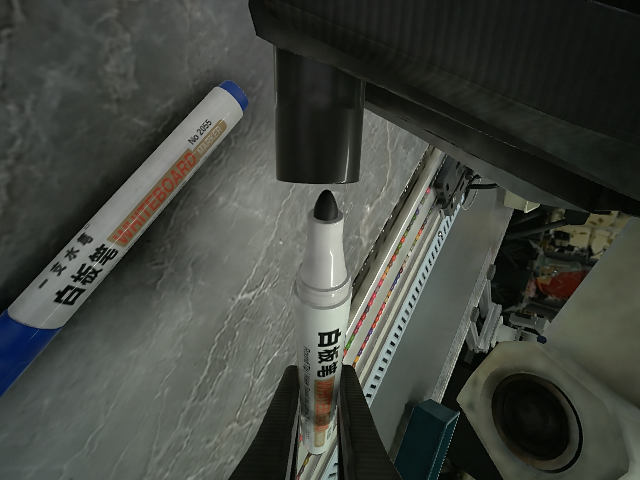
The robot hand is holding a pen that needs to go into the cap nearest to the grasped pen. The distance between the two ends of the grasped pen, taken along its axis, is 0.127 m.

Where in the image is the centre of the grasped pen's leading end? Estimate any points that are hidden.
(326, 189)

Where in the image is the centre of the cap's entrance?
(317, 180)

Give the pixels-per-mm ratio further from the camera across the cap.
0.5

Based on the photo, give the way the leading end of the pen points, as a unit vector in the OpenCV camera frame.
[0.02, -0.82, -0.58]

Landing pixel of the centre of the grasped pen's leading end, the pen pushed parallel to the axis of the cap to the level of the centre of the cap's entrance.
(327, 180)

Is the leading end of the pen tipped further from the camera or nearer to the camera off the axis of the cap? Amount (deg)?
nearer, 17°

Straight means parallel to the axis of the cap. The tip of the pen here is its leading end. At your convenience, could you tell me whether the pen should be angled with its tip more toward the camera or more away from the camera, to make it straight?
Away
